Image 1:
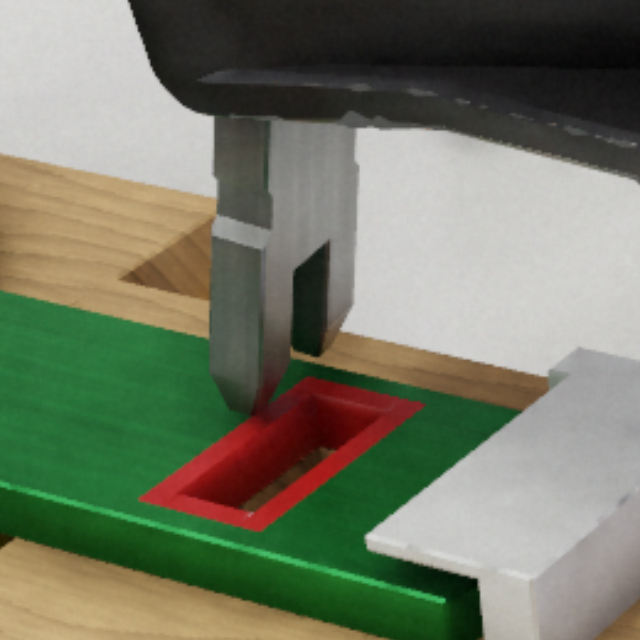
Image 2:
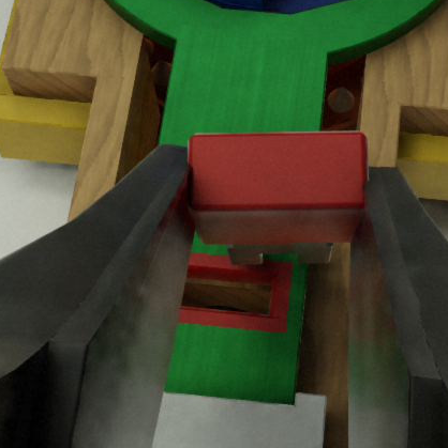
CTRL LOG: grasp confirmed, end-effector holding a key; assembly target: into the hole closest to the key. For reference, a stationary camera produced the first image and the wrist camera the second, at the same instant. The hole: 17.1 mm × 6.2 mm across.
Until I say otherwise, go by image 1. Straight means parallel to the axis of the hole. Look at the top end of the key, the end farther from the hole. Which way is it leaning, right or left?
Right

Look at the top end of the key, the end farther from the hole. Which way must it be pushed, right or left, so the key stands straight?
Left

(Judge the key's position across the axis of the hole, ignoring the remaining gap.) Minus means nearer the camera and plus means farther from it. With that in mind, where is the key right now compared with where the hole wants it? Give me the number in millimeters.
+11.7 mm

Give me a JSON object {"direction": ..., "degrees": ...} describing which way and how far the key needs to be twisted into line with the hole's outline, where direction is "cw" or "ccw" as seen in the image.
{"direction": "cw", "degrees": 7}

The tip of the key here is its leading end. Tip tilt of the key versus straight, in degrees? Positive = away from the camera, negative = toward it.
+5°

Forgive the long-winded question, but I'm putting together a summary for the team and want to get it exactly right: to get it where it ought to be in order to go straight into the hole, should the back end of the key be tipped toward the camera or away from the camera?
Away

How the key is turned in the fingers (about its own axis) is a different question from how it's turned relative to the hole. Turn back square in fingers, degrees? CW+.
+7°

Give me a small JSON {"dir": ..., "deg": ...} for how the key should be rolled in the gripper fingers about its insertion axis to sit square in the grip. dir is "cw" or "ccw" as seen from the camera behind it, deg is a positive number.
{"dir": "cw", "deg": 7}

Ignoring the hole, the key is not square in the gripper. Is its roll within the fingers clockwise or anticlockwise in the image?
Anticlockwise
